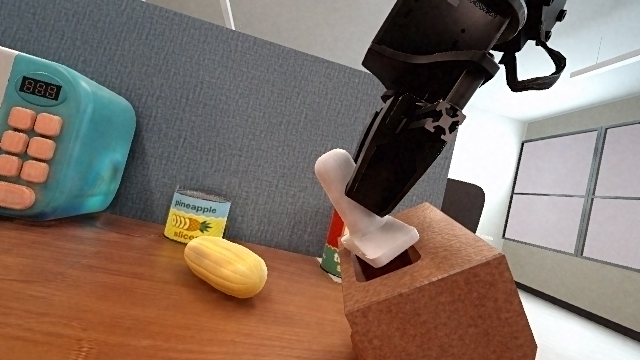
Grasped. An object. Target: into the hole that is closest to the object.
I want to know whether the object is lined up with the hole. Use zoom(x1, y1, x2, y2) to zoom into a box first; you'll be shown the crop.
zoom(240, 100, 480, 340)
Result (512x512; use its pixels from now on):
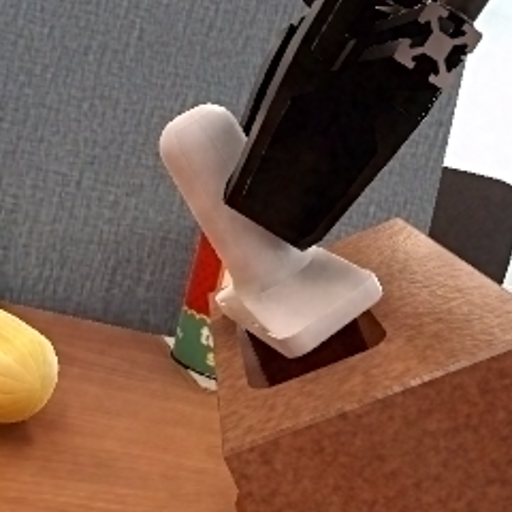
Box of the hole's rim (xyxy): [231, 258, 393, 395]
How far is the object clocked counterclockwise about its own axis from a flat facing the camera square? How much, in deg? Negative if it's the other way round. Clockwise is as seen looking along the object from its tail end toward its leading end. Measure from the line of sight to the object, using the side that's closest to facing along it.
16
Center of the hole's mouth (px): (296, 315)
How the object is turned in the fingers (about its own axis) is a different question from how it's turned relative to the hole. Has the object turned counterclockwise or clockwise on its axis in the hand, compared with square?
Counterclockwise
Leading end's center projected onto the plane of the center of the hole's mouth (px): (298, 314)
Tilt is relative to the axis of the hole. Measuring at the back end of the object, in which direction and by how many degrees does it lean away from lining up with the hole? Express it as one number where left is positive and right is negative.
+7°
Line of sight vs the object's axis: 67 deg
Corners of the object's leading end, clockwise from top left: (220, 313), (293, 262), (392, 293), (295, 364)
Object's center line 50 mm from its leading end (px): (191, 127)
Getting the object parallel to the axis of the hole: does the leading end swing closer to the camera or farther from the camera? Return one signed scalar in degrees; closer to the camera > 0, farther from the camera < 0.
-1
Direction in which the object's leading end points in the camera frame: [0.50, 0.86, 0.11]
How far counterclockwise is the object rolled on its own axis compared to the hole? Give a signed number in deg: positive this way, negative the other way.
18
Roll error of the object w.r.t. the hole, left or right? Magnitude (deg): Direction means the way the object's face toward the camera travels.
Right, 18 deg
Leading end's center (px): (294, 304)
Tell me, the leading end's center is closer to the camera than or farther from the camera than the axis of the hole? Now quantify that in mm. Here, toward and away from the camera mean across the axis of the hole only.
Farther, 1 mm
